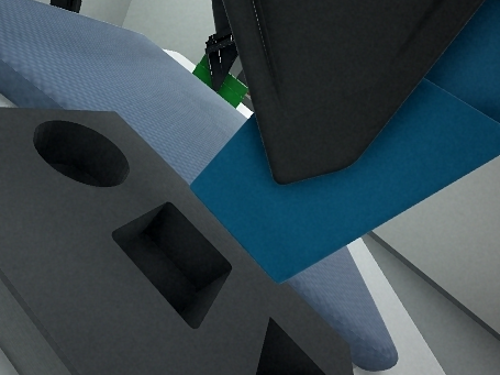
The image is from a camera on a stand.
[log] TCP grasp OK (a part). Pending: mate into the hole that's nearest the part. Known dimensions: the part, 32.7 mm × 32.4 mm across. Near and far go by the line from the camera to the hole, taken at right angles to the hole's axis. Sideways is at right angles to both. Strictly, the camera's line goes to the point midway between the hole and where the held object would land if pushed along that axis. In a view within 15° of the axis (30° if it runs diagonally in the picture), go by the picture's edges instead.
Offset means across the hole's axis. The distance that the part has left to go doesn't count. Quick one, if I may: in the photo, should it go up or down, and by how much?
Up, 6 mm

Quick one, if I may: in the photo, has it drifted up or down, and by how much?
Down, 6 mm

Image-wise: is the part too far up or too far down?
Too far down

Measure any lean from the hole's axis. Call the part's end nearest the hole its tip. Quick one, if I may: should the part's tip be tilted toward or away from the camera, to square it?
Away

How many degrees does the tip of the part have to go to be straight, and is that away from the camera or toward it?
5°, away from the camera

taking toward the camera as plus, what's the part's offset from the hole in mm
-5 mm

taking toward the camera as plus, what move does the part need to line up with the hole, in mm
+5 mm
